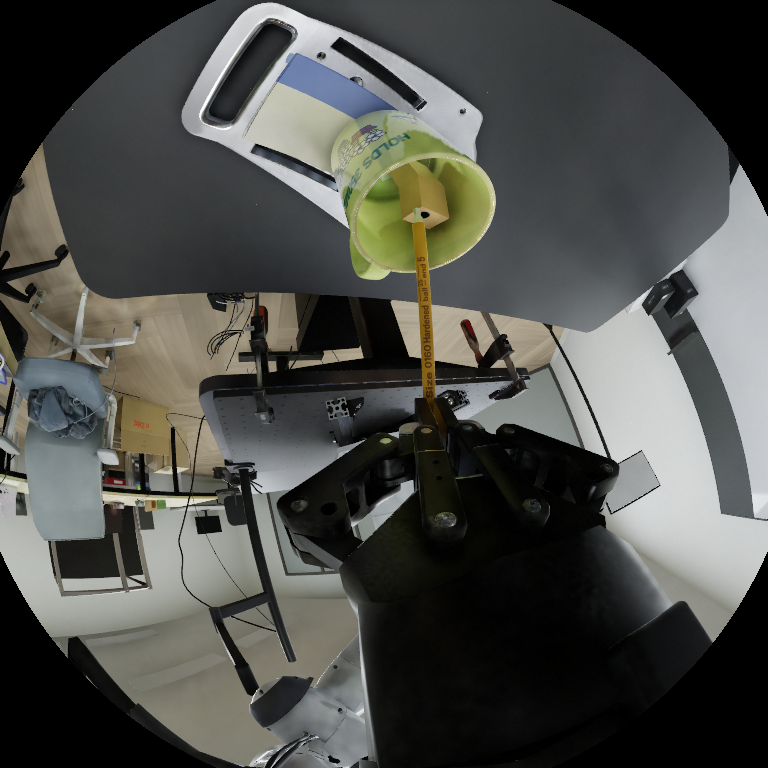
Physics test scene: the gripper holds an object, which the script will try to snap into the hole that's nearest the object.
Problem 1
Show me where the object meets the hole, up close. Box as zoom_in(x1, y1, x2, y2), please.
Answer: zoom_in(360, 170, 460, 270)
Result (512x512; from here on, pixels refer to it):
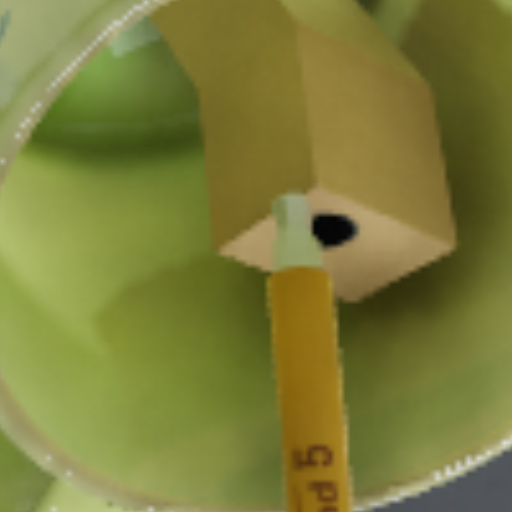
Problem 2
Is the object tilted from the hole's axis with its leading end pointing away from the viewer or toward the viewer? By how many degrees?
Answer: 6 degrees toward
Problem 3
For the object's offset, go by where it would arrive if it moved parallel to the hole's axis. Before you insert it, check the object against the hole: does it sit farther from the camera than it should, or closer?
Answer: Closer
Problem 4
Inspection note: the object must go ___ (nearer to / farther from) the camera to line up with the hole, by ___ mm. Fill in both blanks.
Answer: Farther from, 11.6 mm
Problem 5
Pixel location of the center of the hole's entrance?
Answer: (322, 231)
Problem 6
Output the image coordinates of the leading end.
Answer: (291, 198)
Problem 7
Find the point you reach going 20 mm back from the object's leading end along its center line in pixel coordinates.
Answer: (305, 343)
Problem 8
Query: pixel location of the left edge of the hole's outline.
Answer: (289, 234)
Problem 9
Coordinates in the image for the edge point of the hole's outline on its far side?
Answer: (323, 247)
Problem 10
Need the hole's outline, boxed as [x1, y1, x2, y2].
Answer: [289, 214, 354, 247]
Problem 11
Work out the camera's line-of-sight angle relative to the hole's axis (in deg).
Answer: 58
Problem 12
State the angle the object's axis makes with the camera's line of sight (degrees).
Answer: 62
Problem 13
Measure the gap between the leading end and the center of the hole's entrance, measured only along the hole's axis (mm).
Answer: 1.9
